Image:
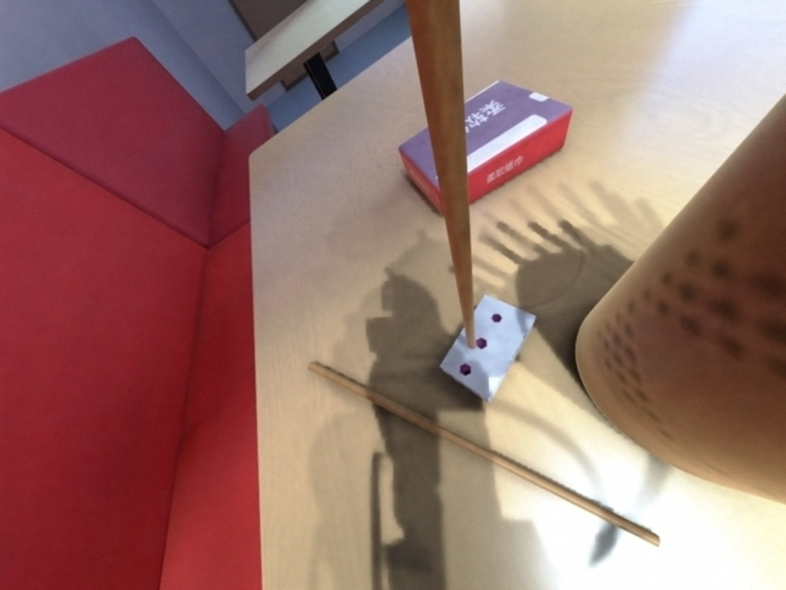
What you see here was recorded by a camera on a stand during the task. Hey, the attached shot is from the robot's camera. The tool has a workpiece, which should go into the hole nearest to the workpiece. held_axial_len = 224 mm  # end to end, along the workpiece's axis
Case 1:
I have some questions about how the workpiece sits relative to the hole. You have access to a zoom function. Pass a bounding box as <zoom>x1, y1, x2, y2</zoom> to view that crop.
<zoom>420, 300, 520, 400</zoom>
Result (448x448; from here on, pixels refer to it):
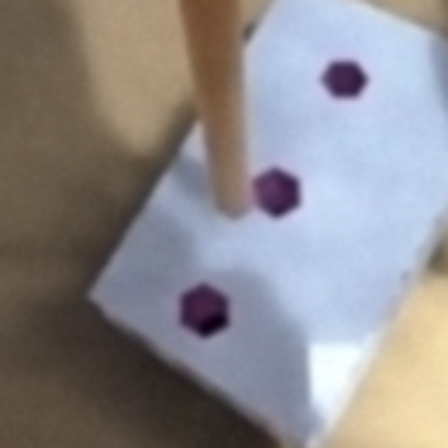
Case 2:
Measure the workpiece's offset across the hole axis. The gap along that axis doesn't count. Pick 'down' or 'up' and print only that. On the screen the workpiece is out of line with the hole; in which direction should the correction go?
up
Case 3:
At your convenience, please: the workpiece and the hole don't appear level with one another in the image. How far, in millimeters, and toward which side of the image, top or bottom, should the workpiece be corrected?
Toward the top, 3 mm
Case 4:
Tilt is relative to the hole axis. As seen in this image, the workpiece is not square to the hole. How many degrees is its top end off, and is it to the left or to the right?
3 degrees, to the right
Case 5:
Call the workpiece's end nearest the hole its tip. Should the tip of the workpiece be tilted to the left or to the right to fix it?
The tip should be tilted to the right.
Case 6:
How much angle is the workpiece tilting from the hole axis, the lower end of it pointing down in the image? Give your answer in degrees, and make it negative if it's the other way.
3
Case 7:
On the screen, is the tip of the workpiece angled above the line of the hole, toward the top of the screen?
No
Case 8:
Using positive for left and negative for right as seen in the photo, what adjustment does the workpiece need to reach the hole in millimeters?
-5 mm
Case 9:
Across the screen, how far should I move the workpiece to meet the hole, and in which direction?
5 mm to the right
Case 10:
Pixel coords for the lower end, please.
(233, 202)
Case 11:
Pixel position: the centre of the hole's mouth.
(275, 192)
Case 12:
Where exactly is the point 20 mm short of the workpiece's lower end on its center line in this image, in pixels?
(227, 144)
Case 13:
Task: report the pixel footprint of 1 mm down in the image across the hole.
7.6
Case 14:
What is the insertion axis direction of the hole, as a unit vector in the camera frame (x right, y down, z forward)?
[0.37, 0.44, 0.82]
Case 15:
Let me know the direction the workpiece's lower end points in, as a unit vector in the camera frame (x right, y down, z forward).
[0.31, 0.49, 0.81]
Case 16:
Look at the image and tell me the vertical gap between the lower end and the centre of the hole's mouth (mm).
9
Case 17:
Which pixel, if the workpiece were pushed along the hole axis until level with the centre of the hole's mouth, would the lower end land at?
(239, 221)
